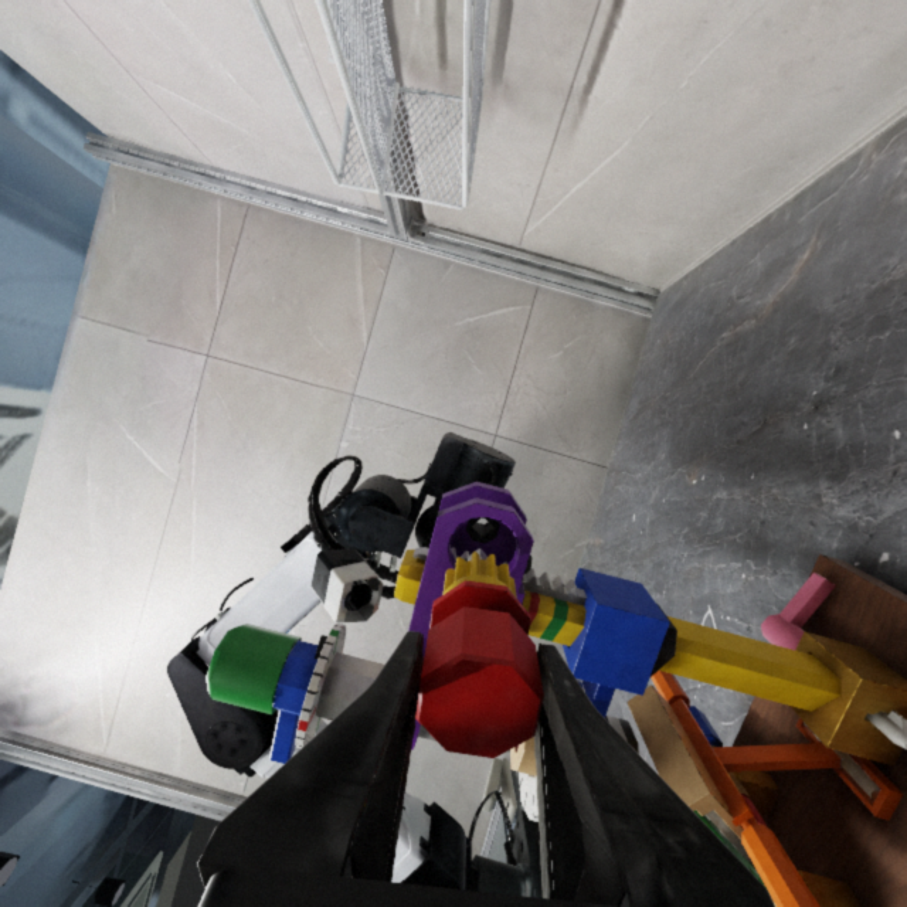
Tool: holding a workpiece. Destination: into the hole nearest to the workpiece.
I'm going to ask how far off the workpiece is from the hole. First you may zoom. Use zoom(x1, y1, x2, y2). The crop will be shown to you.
zoom(390, 490, 540, 640)
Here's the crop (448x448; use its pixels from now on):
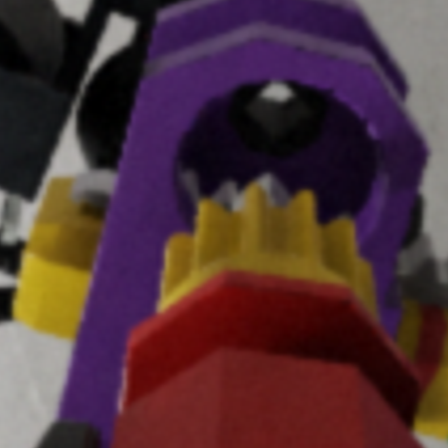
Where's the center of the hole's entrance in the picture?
(277, 110)
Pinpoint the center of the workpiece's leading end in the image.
(266, 190)
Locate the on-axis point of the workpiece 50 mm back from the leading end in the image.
(266, 410)
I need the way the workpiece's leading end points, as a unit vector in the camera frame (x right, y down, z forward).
[0.05, -0.28, 0.96]
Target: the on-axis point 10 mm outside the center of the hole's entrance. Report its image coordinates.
(278, 133)
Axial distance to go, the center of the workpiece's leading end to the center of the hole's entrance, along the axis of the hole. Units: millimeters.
22 mm
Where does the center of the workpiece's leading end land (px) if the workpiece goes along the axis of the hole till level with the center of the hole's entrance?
(266, 136)
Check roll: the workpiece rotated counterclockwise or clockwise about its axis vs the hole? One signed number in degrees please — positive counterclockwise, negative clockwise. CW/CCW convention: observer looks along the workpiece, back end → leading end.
-7
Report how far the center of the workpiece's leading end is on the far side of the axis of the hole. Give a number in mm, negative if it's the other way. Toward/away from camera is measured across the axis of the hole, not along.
4
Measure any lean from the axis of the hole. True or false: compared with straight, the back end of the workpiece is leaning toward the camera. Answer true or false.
false
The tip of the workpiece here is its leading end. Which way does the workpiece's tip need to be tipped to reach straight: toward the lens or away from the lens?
Away from the lens, by 6°.
